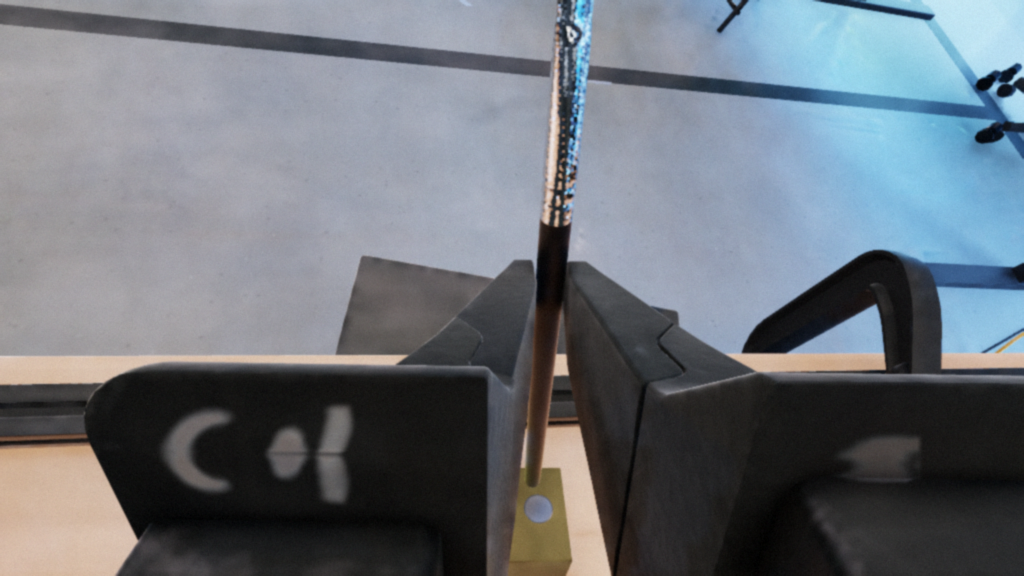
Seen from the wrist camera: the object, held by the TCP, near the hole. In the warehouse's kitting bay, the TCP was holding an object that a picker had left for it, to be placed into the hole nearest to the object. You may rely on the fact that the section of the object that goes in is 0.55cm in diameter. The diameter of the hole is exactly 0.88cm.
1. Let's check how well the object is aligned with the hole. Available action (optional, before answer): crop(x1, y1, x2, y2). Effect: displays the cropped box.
crop(480, 430, 590, 540)
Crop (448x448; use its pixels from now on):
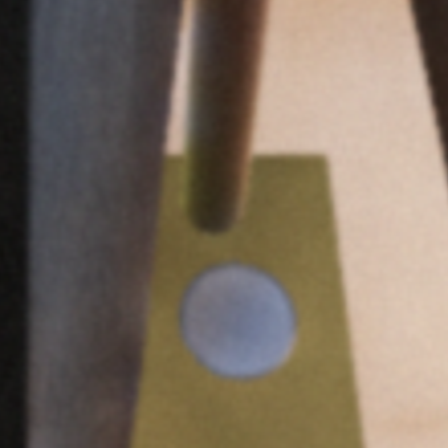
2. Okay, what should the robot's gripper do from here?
Tilt the object's tail end 4° right, pivoting on its leading end. Shift the object 4 mm right and 2 mm closer to the camera. Then push it straight in.
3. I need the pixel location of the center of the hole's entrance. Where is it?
(238, 320)
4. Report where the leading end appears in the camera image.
(211, 211)
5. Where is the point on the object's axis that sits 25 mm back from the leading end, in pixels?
(226, 45)
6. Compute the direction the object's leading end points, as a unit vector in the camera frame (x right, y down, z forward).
[-0.02, 0.72, 0.70]
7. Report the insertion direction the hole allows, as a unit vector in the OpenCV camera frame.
[-0.09, 0.72, 0.69]
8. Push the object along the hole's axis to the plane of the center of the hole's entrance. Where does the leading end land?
(193, 283)
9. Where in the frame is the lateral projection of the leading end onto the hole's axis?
(259, 248)
